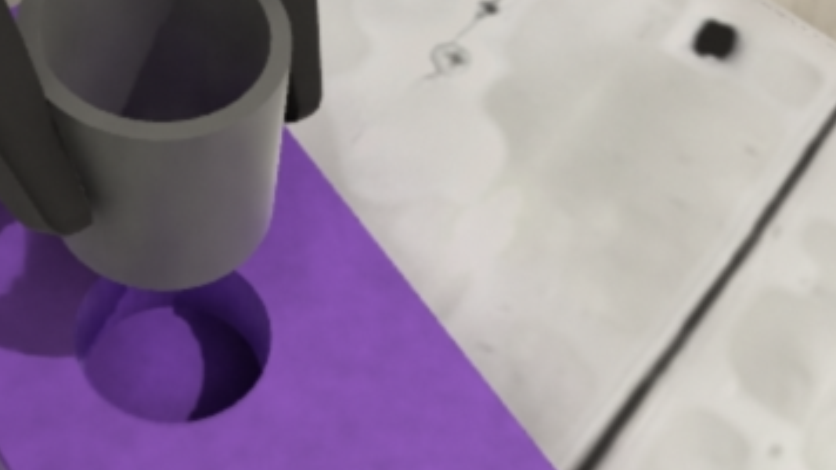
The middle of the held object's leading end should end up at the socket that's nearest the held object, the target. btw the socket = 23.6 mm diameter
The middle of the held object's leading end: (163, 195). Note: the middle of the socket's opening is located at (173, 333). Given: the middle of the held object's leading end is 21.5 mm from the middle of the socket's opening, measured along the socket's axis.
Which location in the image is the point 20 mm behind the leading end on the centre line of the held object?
(158, 63)
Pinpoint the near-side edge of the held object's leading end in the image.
(164, 290)
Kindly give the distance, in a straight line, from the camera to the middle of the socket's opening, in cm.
13.0 cm
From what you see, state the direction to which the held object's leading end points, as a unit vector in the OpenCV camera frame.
[-0.16, 0.43, 0.89]
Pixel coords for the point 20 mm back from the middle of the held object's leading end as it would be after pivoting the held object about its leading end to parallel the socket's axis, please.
(160, 63)
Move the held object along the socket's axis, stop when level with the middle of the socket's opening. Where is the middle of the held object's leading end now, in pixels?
(165, 297)
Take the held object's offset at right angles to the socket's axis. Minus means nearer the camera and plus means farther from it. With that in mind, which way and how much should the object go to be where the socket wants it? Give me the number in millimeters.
-5.0 mm
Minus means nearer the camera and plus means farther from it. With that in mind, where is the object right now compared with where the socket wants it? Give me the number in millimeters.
+5.0 mm
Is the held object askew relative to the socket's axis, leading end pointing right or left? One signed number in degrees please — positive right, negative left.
1
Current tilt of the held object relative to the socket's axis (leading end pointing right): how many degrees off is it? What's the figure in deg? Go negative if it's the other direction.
1
